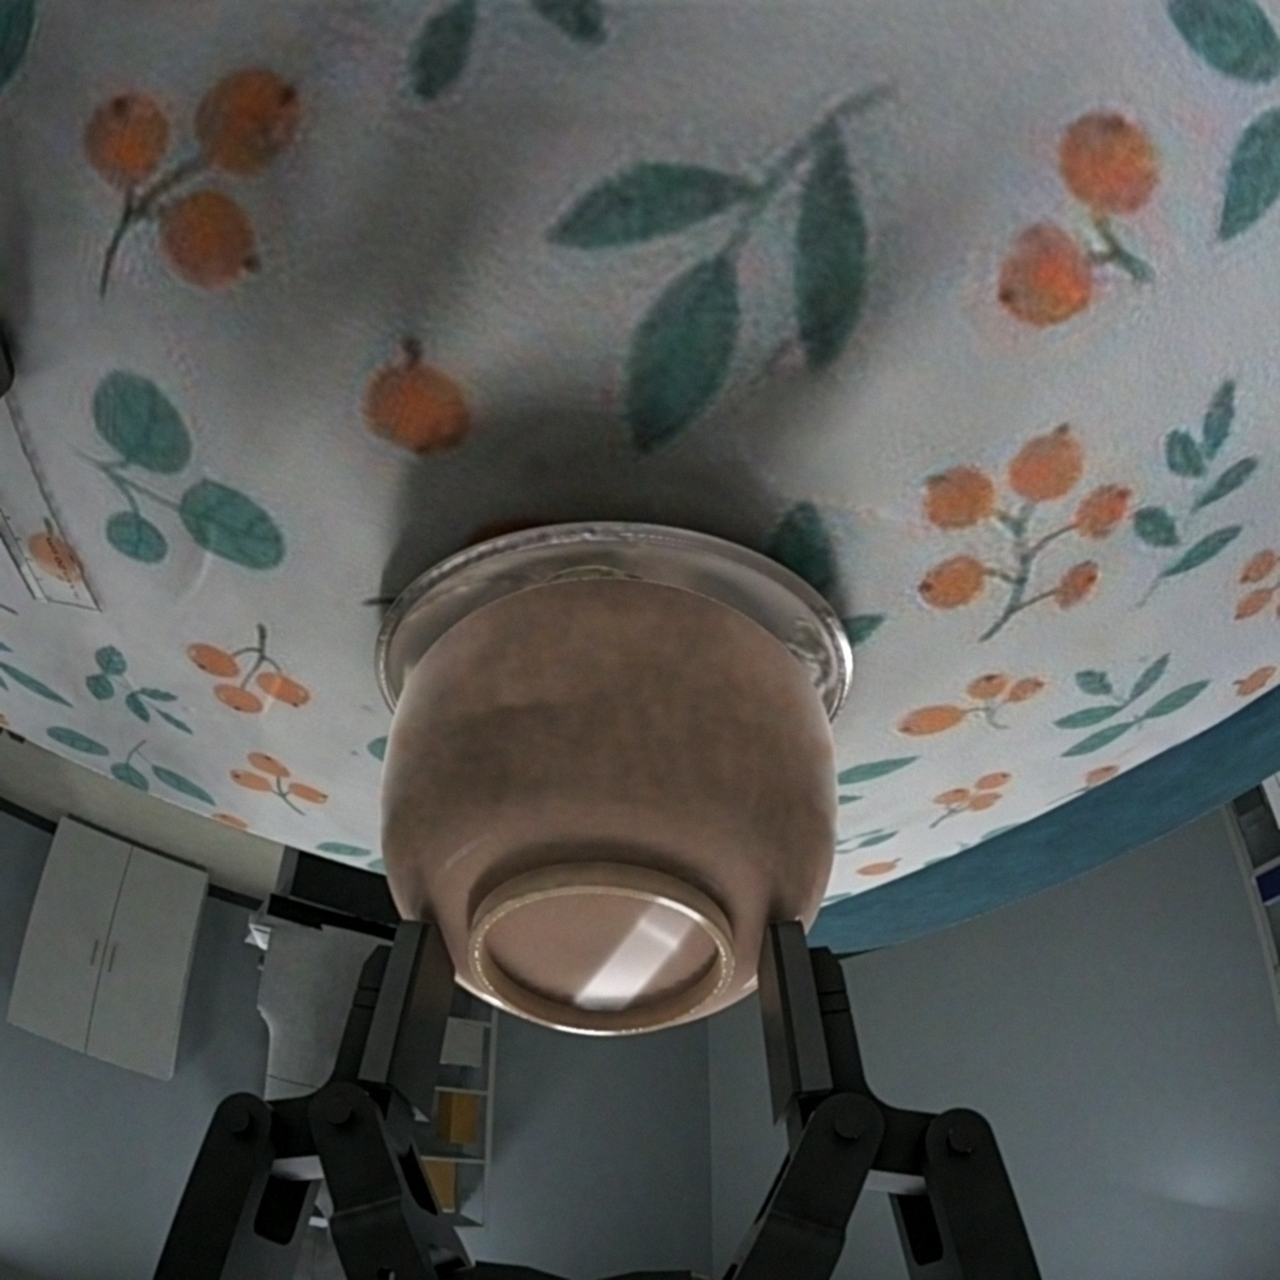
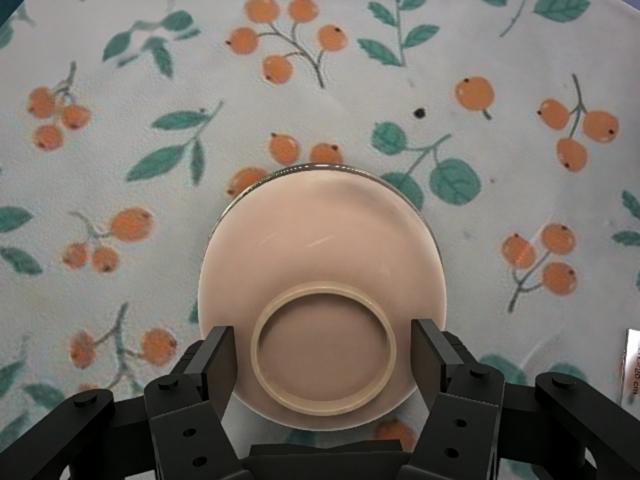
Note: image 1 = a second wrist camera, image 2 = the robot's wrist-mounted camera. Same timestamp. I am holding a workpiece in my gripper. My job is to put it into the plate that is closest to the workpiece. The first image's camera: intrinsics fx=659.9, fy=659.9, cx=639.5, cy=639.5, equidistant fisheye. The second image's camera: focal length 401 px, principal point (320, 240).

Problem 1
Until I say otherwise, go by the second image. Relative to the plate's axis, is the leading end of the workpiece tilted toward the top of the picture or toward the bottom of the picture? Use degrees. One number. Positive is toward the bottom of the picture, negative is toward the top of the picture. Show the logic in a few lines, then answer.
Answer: Leading end at (321, 289)
50 mm back along its center line: (322, 341)
If it were straight, that would be at (322, 285)
The difference has a component of 56.6 px toward the bottom of the picture
At about 2.67 px/mm, that's 56.6 / 2.67 = 21.2 mm
Its back end leans asin(21.2 / 50) = 25° that way, so its leading end points toward the top of the picture
=> -25
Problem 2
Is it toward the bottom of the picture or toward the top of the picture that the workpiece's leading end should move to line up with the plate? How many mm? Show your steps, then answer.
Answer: Leading end at (321, 289), plate at (321, 280)
Gap along the axis ≈ 29.1 mm
Pushed straight in, it lands at (321, 291)
Its miss has a component of 10.5 px toward the bottom of the picture
Scale that way ≈ 1.75 px/mm
Offset = 10.5 / 1.75 = 6.0 mm
=> 6.0 mm up
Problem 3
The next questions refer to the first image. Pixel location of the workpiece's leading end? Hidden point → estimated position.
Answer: (610, 788)
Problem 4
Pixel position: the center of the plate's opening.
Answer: (612, 709)
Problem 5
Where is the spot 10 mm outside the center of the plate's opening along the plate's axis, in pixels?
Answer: (612, 738)
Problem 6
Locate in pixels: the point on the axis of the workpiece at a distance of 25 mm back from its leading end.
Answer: (606, 854)
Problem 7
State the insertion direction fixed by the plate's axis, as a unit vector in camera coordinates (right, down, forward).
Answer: [0.00, -0.78, 0.63]
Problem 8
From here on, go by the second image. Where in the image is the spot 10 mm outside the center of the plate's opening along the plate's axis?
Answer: (321, 279)
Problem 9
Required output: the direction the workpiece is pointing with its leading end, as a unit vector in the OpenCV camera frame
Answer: [0.00, -0.28, 0.96]
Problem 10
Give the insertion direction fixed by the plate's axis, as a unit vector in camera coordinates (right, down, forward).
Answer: [0.00, 0.15, 0.99]
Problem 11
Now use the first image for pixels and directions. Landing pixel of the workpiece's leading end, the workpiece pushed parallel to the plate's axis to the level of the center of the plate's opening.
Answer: (612, 697)
